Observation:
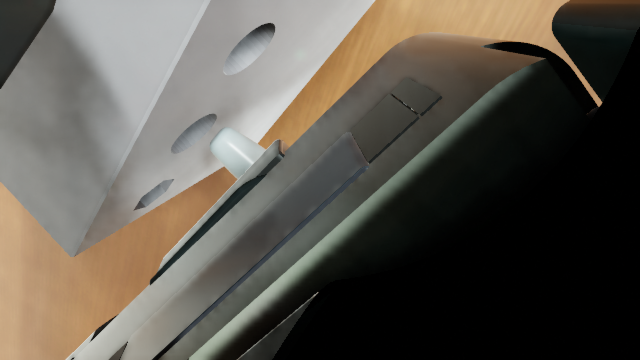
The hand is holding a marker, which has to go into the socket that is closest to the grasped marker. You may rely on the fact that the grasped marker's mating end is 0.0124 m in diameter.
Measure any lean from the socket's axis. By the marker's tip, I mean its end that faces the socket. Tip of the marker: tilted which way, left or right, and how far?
8° to the left
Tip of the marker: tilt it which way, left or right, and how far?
8° to the right
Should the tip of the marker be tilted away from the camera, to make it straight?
Yes
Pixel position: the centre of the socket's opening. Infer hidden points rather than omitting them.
(194, 133)
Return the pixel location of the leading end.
(216, 135)
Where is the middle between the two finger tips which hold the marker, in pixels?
(315, 208)
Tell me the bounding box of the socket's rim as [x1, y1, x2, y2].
[170, 113, 216, 153]
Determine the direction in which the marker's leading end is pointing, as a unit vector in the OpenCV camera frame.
[-0.72, -0.62, -0.32]
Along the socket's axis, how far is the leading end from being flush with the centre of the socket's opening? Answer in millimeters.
4.0 mm
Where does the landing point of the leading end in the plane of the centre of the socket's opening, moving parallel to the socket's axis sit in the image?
(205, 123)
